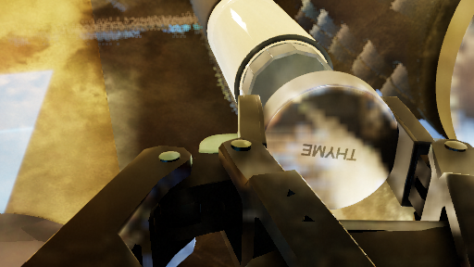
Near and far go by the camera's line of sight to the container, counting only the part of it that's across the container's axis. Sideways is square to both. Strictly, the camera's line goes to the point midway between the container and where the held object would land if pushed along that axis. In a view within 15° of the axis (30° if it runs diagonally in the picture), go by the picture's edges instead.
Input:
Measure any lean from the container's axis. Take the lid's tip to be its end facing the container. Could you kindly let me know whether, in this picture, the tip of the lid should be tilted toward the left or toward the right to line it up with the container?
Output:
The tip should be tilted toward the left.
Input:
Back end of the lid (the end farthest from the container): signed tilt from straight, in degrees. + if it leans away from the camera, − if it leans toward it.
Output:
-9°
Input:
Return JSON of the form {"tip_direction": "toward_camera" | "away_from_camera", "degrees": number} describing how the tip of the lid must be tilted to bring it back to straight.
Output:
{"tip_direction": "toward_camera", "degrees": 9}
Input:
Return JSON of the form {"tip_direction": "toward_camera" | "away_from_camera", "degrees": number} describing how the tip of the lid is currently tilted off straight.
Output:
{"tip_direction": "away_from_camera", "degrees": 9}
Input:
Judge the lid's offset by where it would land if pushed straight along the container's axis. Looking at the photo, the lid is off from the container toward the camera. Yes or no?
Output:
Yes
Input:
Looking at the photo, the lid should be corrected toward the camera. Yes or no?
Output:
No
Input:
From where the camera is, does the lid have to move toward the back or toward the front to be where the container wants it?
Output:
back
